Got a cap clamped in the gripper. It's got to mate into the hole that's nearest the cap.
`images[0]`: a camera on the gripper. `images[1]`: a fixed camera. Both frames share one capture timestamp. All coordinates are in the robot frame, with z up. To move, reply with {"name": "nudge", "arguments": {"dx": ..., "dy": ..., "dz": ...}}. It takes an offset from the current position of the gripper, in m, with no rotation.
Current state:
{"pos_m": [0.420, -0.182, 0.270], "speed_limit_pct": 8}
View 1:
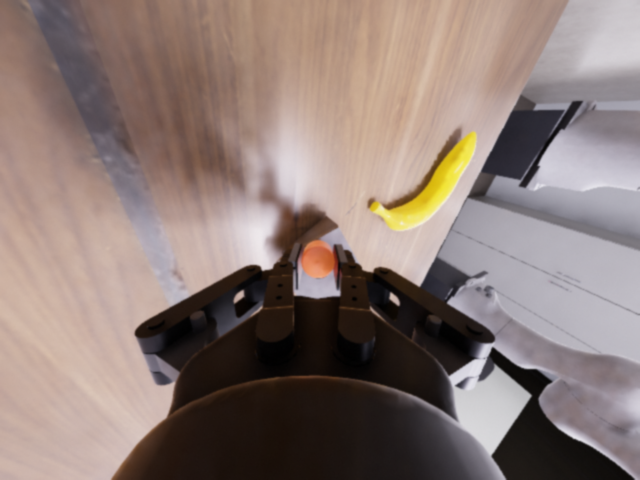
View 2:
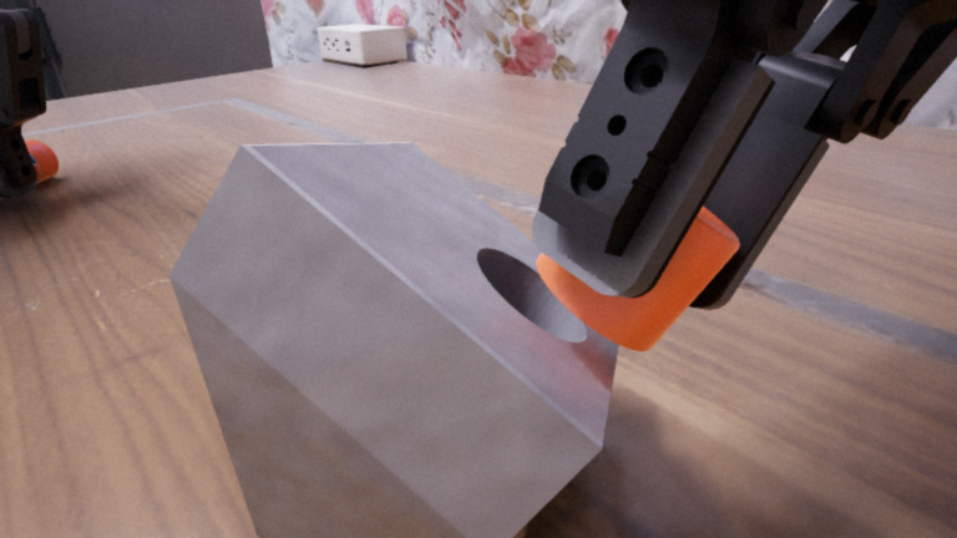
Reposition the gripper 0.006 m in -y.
{"name": "nudge", "arguments": {"dx": 0.000, "dy": -0.006, "dz": 0.000}}
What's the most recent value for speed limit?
8%
